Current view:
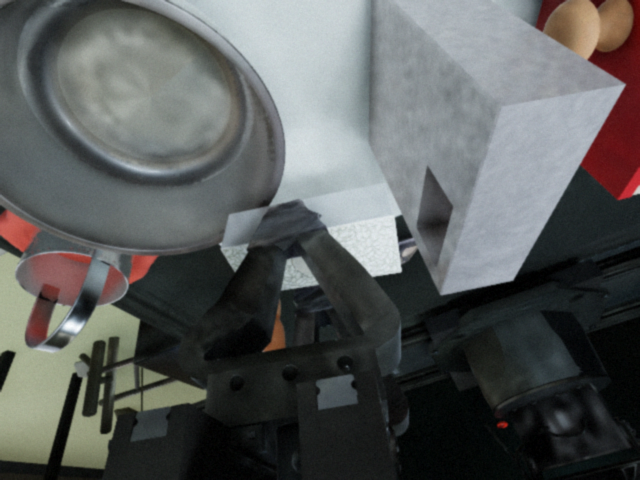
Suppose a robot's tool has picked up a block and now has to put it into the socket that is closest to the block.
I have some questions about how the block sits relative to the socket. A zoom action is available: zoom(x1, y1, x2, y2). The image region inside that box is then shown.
zoom(150, 10, 520, 380)
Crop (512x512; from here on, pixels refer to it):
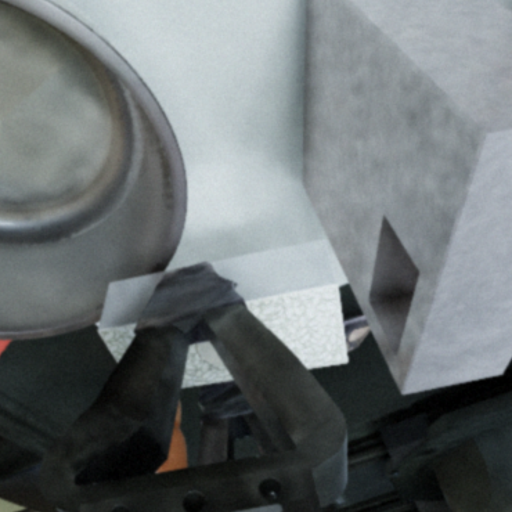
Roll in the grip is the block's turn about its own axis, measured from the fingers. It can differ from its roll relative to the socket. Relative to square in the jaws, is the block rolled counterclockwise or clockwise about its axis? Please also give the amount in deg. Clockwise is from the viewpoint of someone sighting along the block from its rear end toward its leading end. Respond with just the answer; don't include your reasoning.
Counterclockwise, 6.7 degrees
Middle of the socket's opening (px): [390, 288]
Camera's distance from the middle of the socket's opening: 14.7 cm
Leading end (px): [337, 301]
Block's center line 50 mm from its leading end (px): [184, 331]
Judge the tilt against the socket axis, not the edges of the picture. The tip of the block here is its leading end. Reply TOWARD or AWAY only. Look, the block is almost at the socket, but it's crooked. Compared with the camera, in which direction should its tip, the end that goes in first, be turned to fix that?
AWAY
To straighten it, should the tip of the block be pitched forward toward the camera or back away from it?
The tip should be pitched back away from the camera.
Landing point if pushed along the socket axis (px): [372, 294]
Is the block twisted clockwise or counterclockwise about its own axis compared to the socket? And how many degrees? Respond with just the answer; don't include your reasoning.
Counterclockwise, 6.6 degrees
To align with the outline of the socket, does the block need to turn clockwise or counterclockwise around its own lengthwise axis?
Clockwise
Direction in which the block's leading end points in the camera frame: [0.97, -0.19, -0.14]
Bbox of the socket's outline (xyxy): [368, 213, 419, 357]
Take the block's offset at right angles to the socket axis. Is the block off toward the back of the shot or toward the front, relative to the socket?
Toward the back
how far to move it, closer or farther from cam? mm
closer, 15 mm
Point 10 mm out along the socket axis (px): [356, 295]
